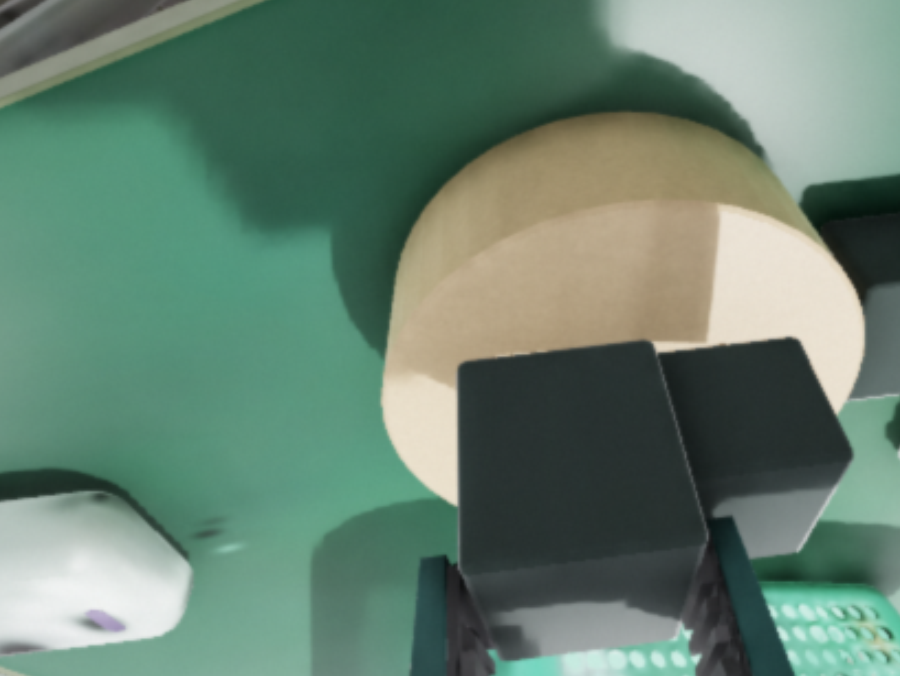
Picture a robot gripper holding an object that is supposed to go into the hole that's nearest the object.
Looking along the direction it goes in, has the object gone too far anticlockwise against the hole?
Yes
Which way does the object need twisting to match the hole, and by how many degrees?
Clockwise, 1.9°
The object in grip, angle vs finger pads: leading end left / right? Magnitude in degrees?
right, 0.5°
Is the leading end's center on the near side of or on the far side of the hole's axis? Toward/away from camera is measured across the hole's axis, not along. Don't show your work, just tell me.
near side
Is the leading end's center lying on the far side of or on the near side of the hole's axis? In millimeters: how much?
near side, 29 mm
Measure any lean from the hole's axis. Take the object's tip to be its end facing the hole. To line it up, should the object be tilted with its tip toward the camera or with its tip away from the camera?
Tilt it 4.7° with its tip away from the camera.
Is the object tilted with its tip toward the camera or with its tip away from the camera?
It's tilted 4.7° with its tip toward the camera.
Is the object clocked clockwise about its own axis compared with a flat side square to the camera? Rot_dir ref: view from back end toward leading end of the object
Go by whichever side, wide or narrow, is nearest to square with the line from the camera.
yes
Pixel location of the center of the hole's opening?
x=625, y=411
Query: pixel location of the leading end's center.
x=627, y=413
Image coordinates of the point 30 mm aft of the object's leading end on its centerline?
x=659, y=555
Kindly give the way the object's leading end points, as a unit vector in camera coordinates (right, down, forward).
[-0.11, -0.76, 0.64]
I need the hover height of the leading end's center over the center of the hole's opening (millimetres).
25 mm
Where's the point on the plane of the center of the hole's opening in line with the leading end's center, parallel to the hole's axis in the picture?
x=607, y=331
